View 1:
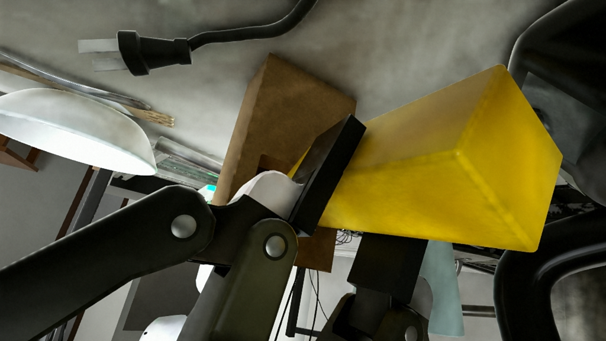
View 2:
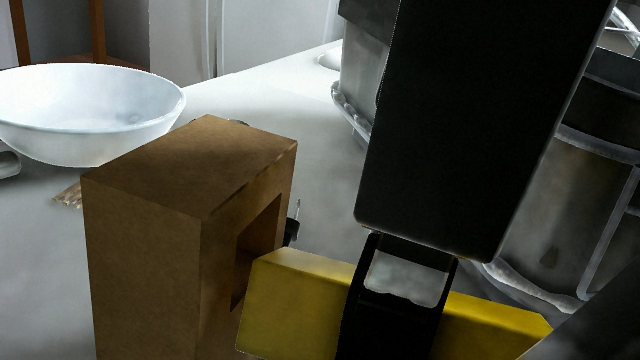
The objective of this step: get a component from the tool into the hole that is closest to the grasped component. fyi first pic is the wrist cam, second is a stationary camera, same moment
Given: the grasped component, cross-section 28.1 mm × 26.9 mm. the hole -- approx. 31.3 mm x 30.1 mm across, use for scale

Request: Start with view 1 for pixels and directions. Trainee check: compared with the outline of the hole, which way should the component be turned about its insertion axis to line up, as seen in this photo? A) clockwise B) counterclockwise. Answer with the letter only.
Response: B
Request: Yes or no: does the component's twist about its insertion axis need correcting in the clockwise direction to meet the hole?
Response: No
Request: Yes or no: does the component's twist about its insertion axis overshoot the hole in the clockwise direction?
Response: Yes
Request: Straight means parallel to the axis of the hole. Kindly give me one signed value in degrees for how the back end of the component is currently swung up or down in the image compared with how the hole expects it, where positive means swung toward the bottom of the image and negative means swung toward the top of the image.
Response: +3°
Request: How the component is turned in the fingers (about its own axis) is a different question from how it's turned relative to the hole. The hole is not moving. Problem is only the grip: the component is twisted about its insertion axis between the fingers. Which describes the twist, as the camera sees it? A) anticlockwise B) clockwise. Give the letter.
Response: B
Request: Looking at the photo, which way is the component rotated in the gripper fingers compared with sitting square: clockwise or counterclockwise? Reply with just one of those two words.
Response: clockwise
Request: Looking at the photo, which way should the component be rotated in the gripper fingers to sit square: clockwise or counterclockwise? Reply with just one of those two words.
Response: counterclockwise
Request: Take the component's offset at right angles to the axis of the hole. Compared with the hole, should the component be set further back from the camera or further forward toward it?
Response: Further forward
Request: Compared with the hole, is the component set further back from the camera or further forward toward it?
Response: Further back
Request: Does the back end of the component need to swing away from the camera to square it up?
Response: Yes
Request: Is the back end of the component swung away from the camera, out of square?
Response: No
